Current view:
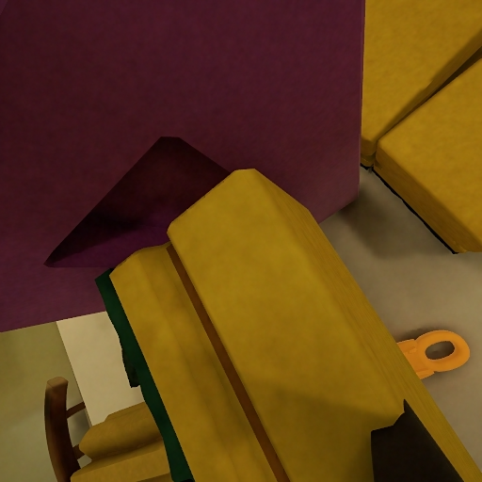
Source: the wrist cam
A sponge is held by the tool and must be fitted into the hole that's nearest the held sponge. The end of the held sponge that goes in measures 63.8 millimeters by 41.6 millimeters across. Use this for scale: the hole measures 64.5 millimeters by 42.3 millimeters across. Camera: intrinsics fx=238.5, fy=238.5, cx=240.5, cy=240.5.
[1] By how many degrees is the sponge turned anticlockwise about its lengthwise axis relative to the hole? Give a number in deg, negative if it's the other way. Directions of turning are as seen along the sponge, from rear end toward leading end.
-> 1

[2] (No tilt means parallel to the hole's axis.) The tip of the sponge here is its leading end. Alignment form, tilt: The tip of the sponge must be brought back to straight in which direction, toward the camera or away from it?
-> The tip must be brought back 5° away from the camera.

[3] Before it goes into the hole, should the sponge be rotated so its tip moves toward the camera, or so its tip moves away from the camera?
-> It should be rotated so its tip moves away from the camera.
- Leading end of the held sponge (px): (230, 231)
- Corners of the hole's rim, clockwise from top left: (166, 128), (281, 208), (206, 264), (36, 269)
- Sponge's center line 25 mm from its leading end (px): (272, 307)
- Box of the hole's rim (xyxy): [36, 128, 281, 269]
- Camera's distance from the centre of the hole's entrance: 7.5 cm
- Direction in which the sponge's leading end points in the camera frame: [-0.48, -0.85, 0.22]
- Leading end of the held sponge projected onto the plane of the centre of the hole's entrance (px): (220, 215)
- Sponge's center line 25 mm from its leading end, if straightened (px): (273, 307)
